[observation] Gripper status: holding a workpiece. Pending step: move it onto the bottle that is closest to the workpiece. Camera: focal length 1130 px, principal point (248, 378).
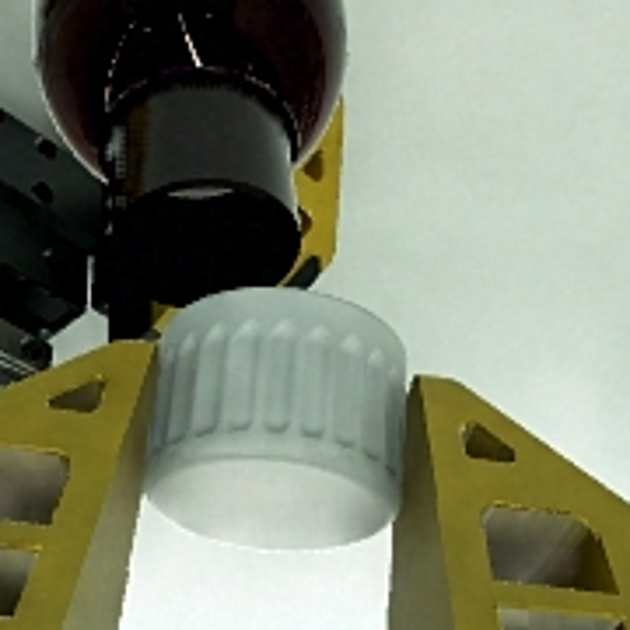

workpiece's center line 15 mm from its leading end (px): (273, 469)

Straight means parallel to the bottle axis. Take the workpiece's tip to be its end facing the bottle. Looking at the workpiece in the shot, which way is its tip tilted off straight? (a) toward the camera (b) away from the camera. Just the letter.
a

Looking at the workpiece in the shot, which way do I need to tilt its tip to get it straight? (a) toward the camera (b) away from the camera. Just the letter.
b
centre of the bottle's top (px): (204, 248)

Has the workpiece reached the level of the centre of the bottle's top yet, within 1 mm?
no
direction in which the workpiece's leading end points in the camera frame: [0.09, -0.86, 0.50]
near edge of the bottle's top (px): (196, 177)
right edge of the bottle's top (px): (302, 239)
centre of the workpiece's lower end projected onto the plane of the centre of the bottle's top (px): (269, 234)
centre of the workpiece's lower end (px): (282, 357)

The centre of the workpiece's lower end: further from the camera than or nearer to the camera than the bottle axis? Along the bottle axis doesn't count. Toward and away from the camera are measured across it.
nearer

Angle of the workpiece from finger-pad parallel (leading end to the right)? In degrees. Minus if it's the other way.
-1
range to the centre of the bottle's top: 15.0 cm
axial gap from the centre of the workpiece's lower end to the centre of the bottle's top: 20.0 mm
